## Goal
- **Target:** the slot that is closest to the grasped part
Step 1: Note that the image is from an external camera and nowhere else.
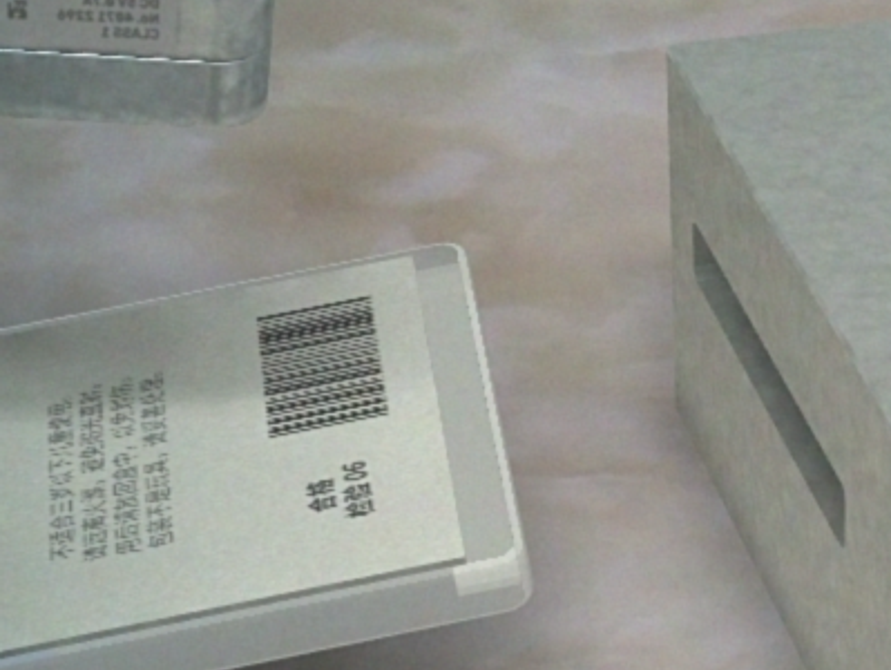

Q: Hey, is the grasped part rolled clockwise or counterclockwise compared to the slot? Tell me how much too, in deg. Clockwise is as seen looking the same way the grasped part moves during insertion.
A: clockwise, 4 degrees

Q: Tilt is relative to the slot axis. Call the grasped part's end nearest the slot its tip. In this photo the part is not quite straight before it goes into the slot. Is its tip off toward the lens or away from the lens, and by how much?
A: Toward the lens, 9°

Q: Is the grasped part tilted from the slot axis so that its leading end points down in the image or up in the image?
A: up

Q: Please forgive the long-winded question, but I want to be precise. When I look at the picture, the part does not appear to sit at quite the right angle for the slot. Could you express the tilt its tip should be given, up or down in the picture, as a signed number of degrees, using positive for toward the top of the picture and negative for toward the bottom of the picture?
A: -3°

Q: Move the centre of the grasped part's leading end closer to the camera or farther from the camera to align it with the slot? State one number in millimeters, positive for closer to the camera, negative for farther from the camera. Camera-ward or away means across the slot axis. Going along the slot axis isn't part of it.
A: 0.0

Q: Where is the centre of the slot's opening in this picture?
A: (763, 375)

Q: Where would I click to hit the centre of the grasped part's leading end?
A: (500, 410)

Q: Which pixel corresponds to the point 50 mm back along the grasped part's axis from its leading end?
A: (142, 482)

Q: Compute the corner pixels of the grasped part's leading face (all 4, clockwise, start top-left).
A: (467, 238), (477, 287), (538, 605), (527, 554)

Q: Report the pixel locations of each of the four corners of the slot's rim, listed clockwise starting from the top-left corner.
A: (692, 217), (845, 489), (845, 554), (693, 276)

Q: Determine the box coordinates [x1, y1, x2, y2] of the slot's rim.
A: [692, 217, 845, 554]

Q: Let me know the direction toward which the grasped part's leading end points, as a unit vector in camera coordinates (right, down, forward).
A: [0.98, -0.20, 0.09]

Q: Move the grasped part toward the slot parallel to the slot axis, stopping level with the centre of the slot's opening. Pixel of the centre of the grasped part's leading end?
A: (763, 372)

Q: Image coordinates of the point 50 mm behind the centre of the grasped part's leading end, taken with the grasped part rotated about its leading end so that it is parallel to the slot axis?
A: (136, 463)

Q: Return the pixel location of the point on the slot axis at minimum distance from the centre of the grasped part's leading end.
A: (501, 413)
